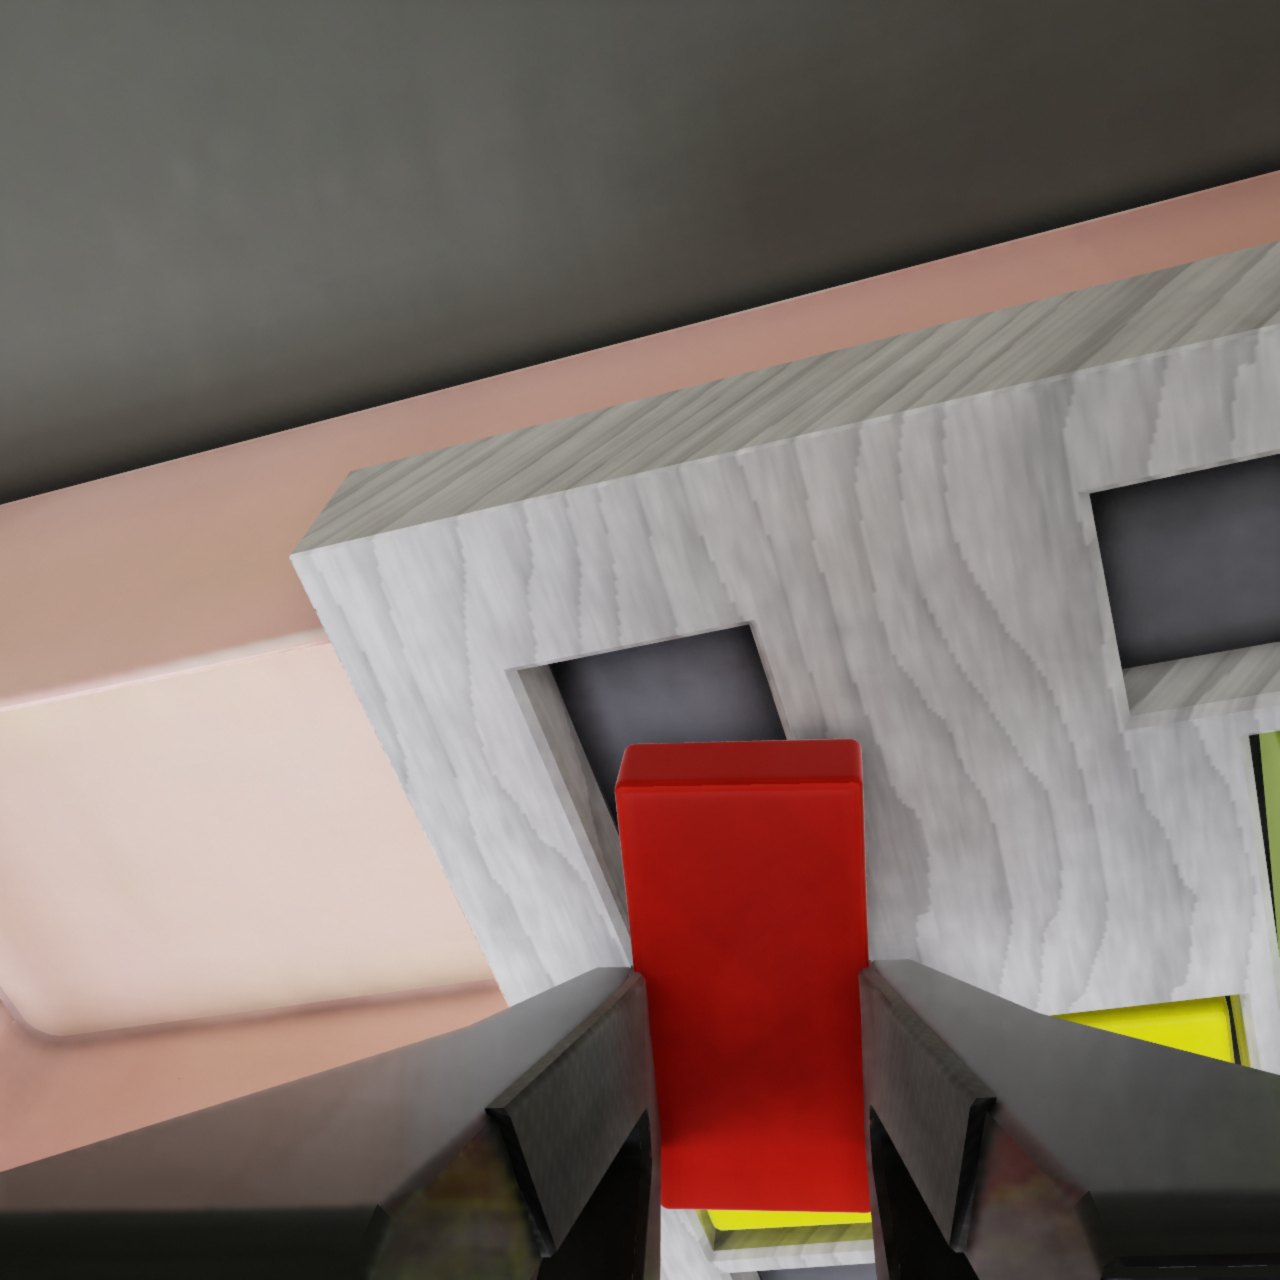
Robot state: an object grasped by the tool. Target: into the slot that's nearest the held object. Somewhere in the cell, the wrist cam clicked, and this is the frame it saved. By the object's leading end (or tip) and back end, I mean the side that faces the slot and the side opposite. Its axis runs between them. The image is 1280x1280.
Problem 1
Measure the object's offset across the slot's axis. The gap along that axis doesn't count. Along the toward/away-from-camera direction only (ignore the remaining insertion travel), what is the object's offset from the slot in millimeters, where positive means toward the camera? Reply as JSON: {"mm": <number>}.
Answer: {"mm": -0.8}

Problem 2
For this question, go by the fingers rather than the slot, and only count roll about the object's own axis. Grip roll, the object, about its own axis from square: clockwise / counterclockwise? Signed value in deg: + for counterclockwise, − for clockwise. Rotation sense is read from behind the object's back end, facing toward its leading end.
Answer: 0

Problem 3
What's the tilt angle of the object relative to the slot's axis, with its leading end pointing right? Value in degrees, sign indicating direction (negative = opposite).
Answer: -1

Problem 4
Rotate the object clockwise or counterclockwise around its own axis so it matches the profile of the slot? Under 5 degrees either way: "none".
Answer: Counterclockwise

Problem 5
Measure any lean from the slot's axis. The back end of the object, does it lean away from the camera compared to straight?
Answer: No

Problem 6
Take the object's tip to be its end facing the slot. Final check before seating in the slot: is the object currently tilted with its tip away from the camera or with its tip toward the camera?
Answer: It is tilted with its tip 9° away from the camera.

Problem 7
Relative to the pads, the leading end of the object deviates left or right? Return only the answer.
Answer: Right

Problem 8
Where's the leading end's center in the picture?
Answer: (756, 959)

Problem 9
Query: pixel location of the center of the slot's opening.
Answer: (704, 853)

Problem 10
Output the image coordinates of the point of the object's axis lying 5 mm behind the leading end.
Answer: (753, 995)

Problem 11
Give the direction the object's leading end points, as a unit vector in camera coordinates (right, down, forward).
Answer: [0.11, -0.40, 0.91]

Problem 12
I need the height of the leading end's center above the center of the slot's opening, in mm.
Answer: 11.7 mm

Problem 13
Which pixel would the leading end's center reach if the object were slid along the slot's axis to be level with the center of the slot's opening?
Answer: (766, 869)

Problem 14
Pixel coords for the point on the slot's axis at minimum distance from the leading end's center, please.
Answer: (689, 941)
